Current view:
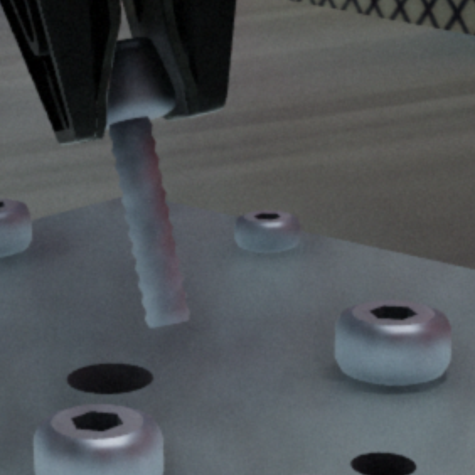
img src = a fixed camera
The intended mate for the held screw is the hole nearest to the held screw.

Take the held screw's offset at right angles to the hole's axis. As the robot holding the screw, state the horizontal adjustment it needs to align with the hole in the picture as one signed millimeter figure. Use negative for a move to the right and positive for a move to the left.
+6.8 mm
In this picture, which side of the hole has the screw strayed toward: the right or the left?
It has strayed toward the right.
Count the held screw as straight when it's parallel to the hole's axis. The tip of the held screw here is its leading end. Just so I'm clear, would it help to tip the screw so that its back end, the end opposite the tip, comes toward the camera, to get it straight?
Yes
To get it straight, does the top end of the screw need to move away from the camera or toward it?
Toward
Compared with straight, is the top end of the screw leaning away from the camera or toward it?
Away
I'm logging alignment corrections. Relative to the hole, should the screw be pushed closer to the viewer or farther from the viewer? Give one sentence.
It should be pushed farther from the viewer.
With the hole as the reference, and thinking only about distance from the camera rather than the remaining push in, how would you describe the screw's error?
Closer to the camera than the target
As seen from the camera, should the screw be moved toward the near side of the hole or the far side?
far
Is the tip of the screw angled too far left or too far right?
Too far right
